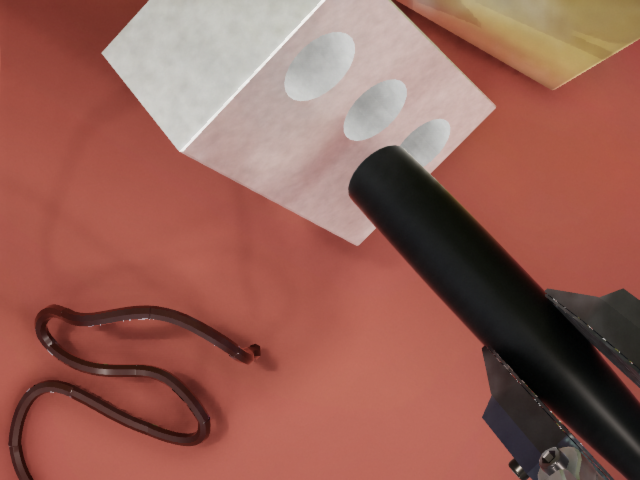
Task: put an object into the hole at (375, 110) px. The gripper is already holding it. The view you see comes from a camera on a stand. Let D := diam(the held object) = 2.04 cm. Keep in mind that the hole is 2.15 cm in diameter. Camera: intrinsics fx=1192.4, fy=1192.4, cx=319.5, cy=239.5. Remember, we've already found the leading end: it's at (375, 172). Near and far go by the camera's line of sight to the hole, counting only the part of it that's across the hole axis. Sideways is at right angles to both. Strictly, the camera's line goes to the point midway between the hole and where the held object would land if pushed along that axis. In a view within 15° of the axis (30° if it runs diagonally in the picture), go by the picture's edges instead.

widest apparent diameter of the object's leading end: 74 px
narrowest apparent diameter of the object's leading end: 35 px
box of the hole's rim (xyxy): [343, 79, 406, 140]
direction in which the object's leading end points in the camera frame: [-0.58, -0.66, 0.47]
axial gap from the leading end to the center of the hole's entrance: 17.2 mm
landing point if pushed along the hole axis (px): (339, 131)
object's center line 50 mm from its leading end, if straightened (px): (493, 302)

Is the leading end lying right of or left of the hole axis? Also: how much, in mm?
left, 11.2 mm

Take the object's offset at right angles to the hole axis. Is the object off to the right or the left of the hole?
It's off to the left.

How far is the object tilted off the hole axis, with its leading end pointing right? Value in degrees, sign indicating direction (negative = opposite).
-1
